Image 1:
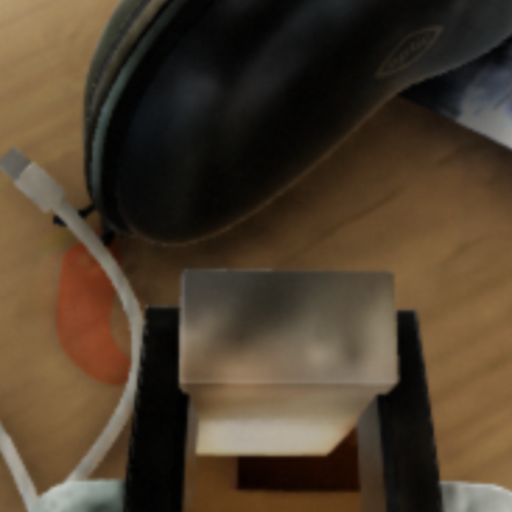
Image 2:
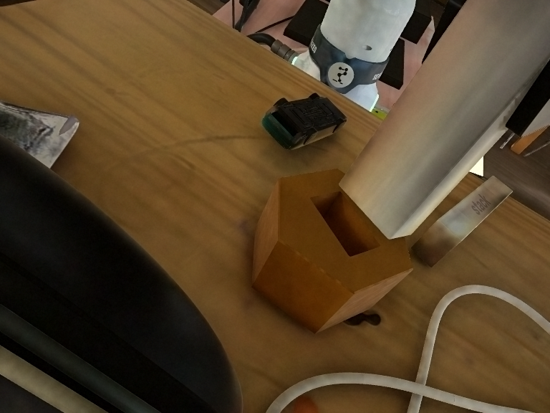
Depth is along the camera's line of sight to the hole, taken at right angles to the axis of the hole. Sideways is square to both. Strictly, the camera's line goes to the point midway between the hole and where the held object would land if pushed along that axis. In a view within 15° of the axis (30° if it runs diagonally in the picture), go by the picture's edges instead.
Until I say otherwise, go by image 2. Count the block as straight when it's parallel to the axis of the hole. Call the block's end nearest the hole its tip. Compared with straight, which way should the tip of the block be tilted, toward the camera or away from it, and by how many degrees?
Away from the camera, 13°

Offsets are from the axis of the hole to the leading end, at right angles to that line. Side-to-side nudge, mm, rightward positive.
-5.6 mm

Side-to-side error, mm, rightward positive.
5.6 mm

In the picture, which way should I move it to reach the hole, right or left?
left

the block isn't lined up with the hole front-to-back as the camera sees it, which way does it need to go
back, away from the camera

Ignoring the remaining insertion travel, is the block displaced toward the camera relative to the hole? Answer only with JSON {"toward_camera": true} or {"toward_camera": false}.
{"toward_camera": true}

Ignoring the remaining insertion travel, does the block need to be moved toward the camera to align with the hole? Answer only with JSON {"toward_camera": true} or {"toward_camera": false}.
{"toward_camera": false}
